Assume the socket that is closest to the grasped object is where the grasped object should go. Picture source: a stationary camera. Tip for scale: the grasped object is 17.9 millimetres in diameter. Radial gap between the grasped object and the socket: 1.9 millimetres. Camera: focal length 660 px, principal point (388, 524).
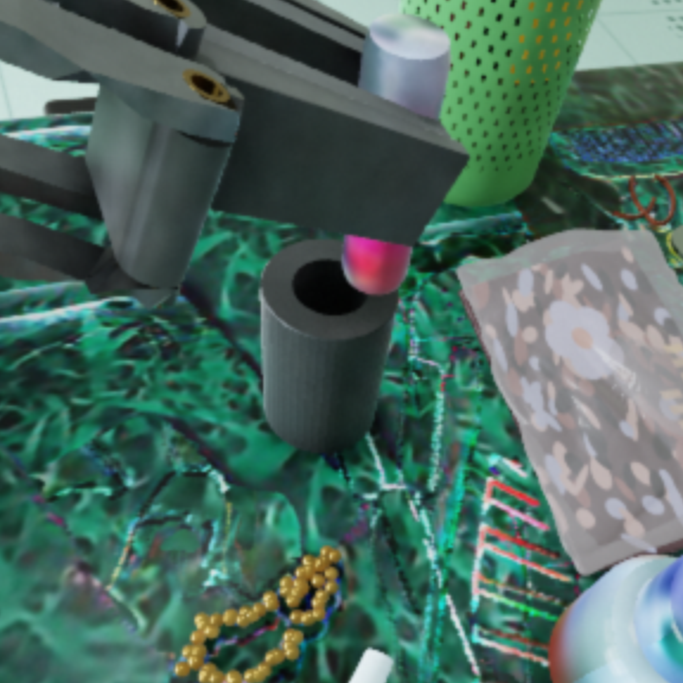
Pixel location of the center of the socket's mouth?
(330, 286)
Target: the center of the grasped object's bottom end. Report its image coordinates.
(373, 273)
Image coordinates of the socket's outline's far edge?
(334, 259)
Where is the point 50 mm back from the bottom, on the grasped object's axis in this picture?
(402, 83)
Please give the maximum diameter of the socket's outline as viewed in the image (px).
77 px
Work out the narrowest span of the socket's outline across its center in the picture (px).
55 px
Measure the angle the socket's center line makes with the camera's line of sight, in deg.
47°
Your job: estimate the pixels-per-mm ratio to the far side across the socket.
2.5
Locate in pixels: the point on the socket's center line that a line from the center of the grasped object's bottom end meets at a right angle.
(332, 263)
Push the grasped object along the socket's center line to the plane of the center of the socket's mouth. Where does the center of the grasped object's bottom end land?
(370, 296)
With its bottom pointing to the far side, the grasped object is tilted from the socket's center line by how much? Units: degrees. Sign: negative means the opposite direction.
0
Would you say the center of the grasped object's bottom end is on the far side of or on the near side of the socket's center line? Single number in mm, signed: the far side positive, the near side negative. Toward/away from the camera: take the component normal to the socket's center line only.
-1.3
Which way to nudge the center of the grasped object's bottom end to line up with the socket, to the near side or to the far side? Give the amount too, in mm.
Far side, 1.3 mm
